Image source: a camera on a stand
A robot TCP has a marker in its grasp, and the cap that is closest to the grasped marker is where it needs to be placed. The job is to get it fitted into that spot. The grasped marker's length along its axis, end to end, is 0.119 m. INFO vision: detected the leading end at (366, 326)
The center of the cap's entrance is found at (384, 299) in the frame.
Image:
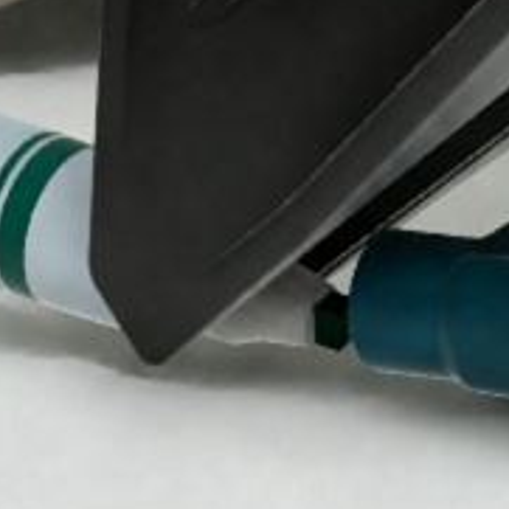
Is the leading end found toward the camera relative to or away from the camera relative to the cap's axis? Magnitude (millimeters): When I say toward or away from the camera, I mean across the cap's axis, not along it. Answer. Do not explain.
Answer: away, 3 mm

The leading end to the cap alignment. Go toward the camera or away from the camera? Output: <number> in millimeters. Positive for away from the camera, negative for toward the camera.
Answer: -3

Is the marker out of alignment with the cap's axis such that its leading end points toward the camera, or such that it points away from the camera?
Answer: away

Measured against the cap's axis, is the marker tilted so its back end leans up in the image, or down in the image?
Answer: up

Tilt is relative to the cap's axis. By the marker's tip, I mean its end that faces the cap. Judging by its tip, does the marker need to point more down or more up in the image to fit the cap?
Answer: up

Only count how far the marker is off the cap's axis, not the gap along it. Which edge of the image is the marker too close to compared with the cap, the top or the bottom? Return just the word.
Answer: bottom

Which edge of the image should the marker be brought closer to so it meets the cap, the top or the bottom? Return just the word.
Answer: top
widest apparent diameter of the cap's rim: 127 px
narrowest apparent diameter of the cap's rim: 66 px
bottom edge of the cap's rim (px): (376, 363)
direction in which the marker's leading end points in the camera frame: [0.85, 0.27, -0.45]
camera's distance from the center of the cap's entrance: 45.9 cm
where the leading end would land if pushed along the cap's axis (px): (397, 330)
